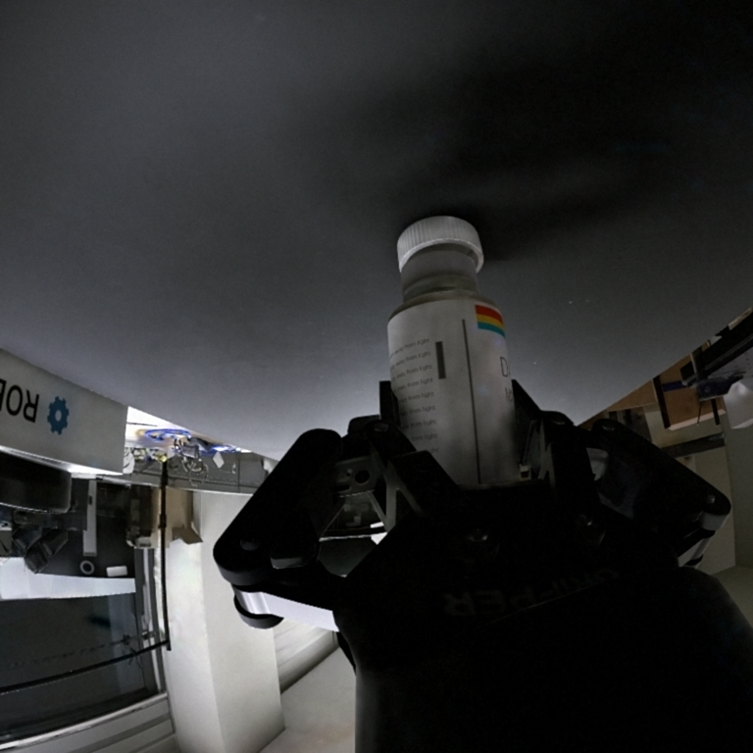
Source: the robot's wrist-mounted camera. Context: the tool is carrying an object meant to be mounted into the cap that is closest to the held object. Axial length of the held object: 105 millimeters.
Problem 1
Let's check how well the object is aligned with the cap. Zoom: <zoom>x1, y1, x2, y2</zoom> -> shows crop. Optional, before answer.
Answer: <zoom>240, 150, 580, 490</zoom>
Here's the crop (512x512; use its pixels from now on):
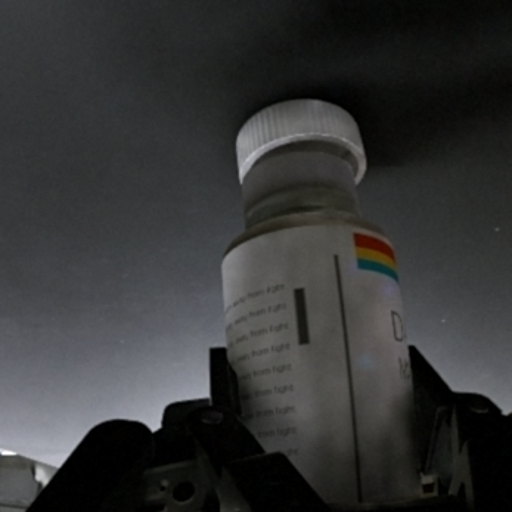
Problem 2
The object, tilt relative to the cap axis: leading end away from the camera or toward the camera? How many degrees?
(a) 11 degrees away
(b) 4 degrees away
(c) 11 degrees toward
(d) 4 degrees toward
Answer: d
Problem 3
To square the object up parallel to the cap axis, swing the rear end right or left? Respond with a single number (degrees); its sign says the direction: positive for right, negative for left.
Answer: +1
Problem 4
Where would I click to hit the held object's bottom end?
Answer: (298, 181)
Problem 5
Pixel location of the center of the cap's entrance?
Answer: (303, 174)
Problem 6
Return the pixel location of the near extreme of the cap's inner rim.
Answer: (298, 140)
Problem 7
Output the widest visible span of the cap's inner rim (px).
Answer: 112 px
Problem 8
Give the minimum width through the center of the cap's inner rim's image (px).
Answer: 63 px
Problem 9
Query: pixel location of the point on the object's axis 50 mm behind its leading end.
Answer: (316, 339)
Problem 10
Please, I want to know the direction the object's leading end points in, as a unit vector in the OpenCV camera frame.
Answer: [-0.05, -0.97, 0.25]
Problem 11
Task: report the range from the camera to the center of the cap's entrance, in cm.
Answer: 18.5 cm
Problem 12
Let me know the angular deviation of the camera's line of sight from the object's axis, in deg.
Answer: 61 degrees
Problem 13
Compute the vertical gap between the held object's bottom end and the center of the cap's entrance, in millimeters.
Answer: 3 mm
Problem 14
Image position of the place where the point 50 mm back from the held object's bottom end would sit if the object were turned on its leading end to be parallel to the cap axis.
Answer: (319, 334)
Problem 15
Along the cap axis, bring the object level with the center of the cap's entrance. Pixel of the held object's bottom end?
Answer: (296, 174)
